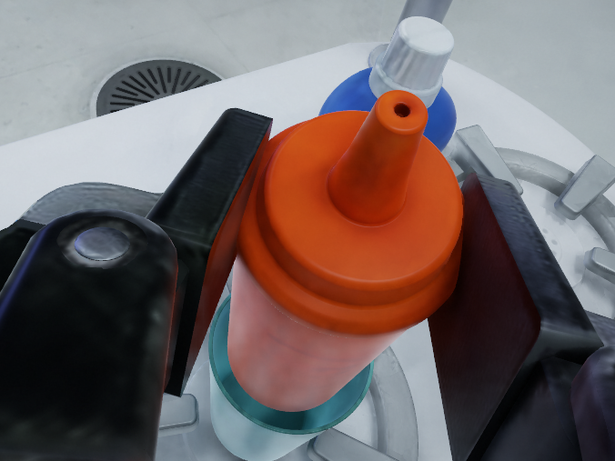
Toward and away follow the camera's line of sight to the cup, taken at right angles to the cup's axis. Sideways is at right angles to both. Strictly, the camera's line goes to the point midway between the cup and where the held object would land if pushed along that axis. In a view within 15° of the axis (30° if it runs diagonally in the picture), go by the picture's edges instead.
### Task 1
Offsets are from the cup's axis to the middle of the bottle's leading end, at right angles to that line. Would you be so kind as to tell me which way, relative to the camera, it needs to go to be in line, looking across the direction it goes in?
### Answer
Away from the camera
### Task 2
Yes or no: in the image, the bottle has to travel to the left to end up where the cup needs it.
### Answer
No
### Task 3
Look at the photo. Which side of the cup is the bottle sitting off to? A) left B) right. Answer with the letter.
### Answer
A
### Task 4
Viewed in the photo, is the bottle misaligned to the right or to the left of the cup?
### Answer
Left
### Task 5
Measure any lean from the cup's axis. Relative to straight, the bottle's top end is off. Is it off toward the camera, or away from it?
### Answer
toward
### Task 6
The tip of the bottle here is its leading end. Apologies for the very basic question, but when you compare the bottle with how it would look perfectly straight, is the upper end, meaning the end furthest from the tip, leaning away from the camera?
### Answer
No
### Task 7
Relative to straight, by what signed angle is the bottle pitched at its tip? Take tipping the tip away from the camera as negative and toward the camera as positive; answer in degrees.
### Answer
-9.9°
